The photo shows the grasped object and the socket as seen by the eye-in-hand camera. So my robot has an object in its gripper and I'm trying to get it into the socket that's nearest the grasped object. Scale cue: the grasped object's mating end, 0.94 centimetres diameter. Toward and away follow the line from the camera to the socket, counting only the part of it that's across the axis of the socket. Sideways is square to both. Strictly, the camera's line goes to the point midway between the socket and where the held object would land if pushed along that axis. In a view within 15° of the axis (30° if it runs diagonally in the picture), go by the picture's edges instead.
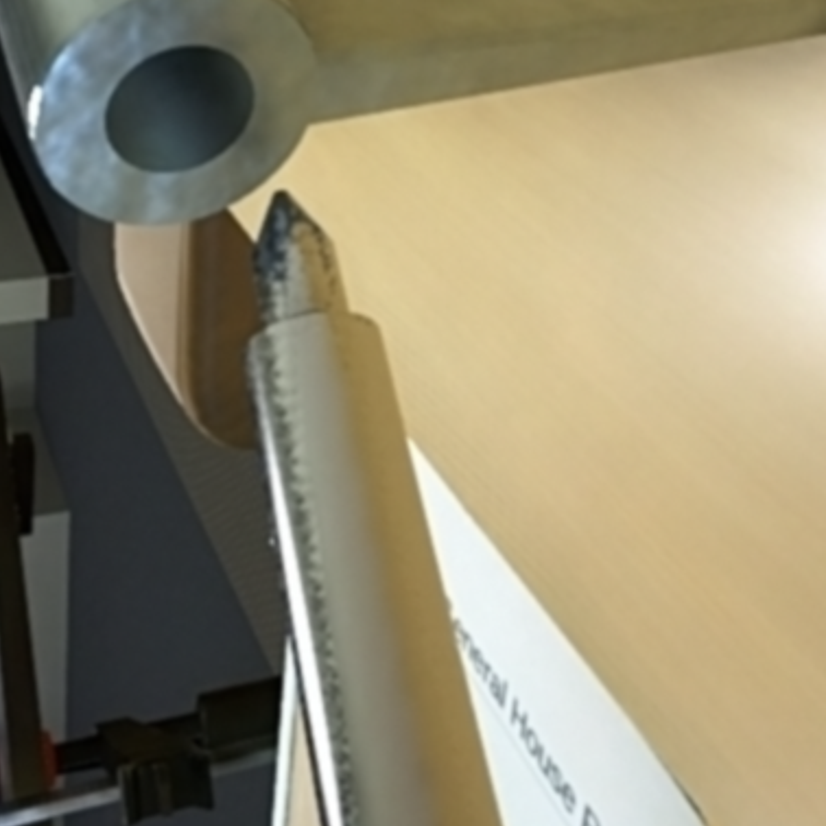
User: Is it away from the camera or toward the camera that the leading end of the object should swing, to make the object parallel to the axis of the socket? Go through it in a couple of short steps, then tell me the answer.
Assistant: If it were straight, the object would be seen about 45° from end-on
It's seen about 58° from end-on
Its back end leans 58 - 45 = 13° away from the camera, so its leading end points toward the camera
Final answer: away
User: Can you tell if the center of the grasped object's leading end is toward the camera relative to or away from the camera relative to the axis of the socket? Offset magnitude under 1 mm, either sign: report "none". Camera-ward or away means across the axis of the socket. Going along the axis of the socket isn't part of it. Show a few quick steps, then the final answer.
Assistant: Leading end at [280, 193], socket at [180, 110]
Gap along the axis ≈ 2.9 mm
Pushed straight in, it lands at [267, 169]
Its miss has a component of 91.9 px away from the camera
Scale that way ≈ 10.43 px/mm
Offset = 91.9 / 10.43 = 8.8 mm
Final answer: away
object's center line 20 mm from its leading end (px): [335, 464]
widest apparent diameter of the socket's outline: 156 px
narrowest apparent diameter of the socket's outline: 120 px
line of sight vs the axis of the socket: 39 degrees
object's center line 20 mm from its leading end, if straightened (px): [391, 403]
